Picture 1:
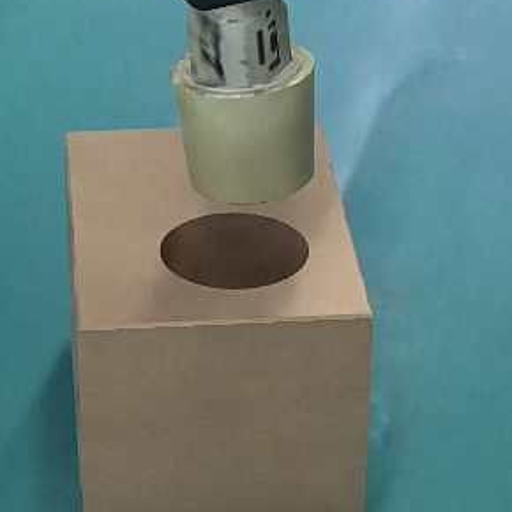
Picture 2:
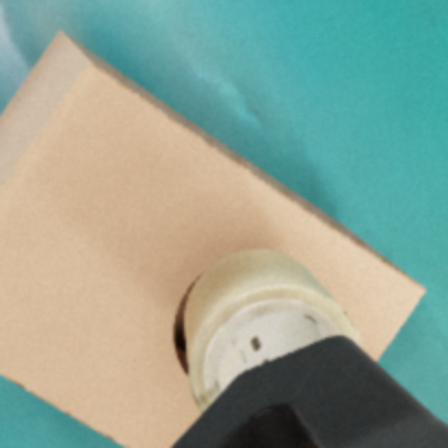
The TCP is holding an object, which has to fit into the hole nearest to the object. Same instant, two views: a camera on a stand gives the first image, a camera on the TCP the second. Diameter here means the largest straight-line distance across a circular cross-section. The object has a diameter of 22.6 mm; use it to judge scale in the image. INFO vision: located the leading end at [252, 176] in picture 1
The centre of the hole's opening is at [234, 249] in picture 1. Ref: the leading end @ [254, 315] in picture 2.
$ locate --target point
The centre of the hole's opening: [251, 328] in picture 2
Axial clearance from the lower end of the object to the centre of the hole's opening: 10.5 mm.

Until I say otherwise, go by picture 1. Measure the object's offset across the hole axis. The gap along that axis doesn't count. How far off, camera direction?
5.4 mm too far from the camera.

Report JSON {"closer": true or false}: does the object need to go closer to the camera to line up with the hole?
{"closer": true}

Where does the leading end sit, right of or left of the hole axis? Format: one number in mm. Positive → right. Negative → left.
+2.7

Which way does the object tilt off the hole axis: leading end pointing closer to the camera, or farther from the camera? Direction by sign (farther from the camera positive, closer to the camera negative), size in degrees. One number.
-3

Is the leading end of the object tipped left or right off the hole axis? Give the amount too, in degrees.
5° right

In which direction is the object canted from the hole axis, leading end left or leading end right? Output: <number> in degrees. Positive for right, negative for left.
+5
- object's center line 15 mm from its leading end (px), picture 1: [244, 91]
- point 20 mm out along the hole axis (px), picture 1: [235, 140]
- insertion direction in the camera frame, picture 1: [0.01, 0.86, 0.51]
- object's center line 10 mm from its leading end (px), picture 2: [265, 341]
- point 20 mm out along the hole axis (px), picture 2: [287, 374]
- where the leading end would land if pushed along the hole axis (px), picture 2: [237, 294]
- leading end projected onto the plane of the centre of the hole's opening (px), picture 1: [251, 232]
